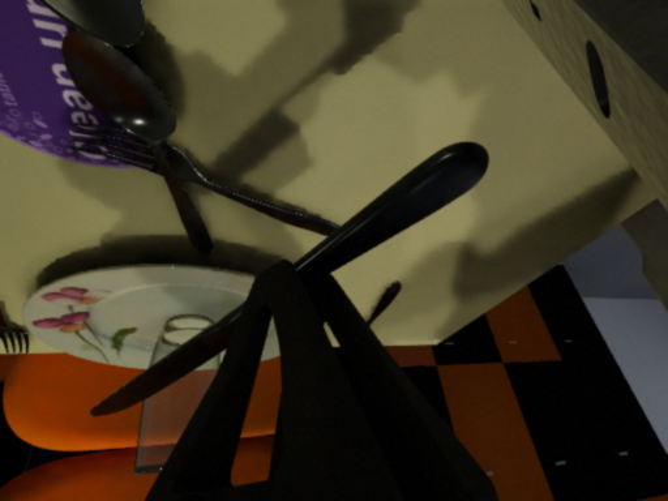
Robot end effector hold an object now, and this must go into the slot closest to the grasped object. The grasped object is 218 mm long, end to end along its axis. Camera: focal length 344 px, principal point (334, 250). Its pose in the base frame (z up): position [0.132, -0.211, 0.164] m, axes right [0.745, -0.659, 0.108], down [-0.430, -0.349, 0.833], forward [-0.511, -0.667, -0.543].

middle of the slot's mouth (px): (598, 83)
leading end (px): (486, 150)
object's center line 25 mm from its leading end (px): (406, 205)
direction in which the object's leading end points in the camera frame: [0.74, -0.52, -0.43]
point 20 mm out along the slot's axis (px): (501, 141)
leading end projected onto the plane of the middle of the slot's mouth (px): (591, 87)
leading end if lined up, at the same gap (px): (485, 151)
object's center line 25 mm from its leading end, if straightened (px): (404, 199)
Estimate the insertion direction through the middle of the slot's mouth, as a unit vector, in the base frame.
[1.00, 0.00, 0.00]
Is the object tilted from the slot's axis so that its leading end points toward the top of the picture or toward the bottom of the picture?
up
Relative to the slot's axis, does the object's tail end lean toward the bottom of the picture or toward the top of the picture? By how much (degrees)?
down, 5 degrees
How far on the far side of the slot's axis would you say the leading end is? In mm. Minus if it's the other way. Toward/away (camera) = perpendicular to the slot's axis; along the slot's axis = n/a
7
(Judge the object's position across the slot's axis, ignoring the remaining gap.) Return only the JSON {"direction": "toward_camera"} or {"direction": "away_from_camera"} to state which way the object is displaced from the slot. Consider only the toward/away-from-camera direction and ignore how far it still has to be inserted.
{"direction": "away_from_camera"}
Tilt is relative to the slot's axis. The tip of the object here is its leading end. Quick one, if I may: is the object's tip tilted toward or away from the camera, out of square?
Away
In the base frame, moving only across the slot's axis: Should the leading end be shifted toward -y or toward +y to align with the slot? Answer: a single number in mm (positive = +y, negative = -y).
5
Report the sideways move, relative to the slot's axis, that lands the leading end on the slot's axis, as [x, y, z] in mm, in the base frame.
[0.0, 5.1, 4.4]
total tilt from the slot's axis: 7 degrees
